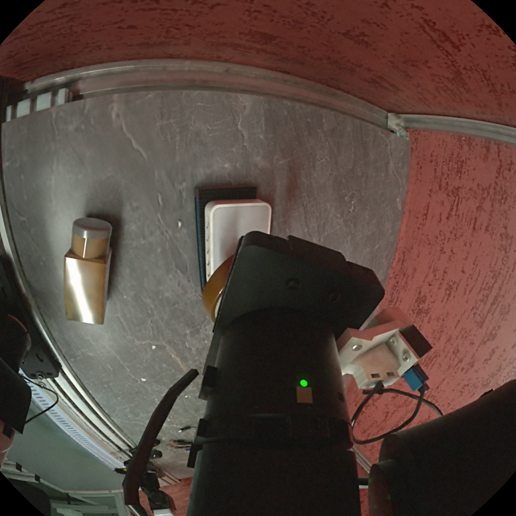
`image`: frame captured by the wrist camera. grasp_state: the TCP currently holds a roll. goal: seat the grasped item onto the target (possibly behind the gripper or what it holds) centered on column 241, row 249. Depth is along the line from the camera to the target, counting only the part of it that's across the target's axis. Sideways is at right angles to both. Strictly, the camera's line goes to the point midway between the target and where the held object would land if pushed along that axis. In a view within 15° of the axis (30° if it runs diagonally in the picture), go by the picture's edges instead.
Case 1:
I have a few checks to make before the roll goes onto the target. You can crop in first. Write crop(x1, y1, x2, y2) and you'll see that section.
crop(100, 120, 320, 340)
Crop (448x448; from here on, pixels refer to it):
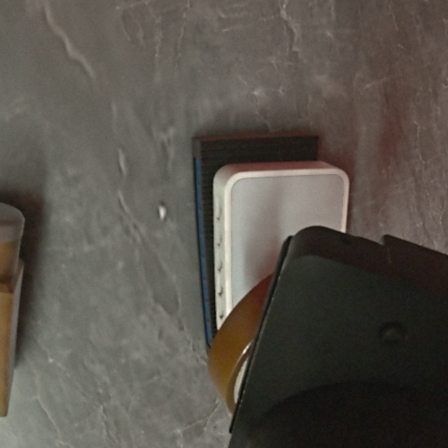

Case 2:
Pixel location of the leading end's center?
(297, 329)

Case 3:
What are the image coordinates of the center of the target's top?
(287, 263)

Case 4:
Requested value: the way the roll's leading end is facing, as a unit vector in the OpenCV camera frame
[-0.59, -0.61, 0.53]

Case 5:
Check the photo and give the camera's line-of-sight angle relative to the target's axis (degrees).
31.4°

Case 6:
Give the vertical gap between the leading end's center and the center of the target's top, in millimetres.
47.7 mm

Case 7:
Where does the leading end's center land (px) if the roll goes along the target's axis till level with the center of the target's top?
(261, 287)

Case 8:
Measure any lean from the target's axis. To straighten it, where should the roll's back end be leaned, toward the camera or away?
It should be leaned toward the camera.

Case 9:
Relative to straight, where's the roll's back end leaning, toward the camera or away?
It's leaning away from the camera.
